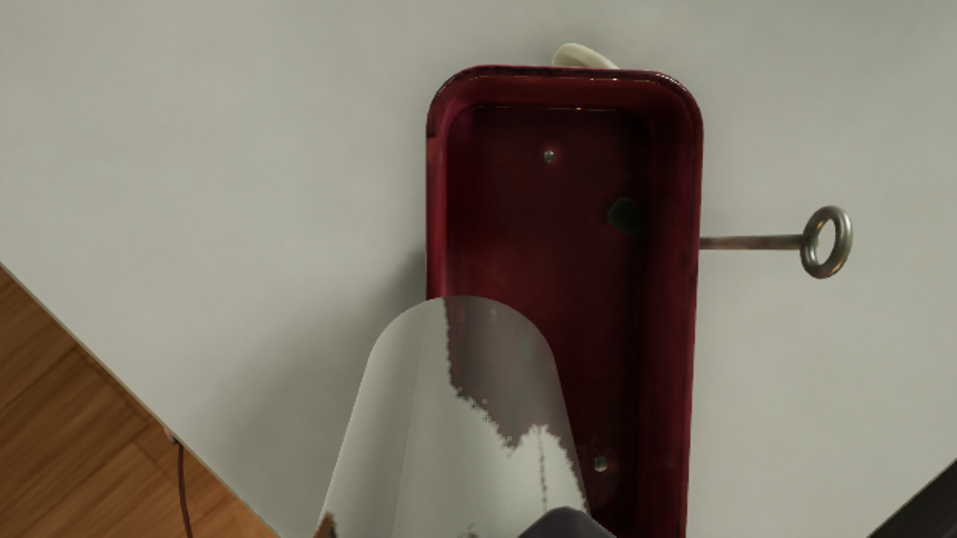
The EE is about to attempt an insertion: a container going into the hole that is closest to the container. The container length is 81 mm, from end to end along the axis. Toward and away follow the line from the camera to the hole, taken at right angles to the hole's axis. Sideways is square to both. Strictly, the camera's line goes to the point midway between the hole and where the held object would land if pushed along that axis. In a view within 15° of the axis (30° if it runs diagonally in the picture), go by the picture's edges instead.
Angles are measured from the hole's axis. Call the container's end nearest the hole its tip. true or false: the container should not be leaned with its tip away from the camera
false
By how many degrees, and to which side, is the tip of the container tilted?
9° to the right
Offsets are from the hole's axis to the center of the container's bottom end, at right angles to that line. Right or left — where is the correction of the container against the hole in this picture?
Right
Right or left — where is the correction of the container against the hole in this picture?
Right
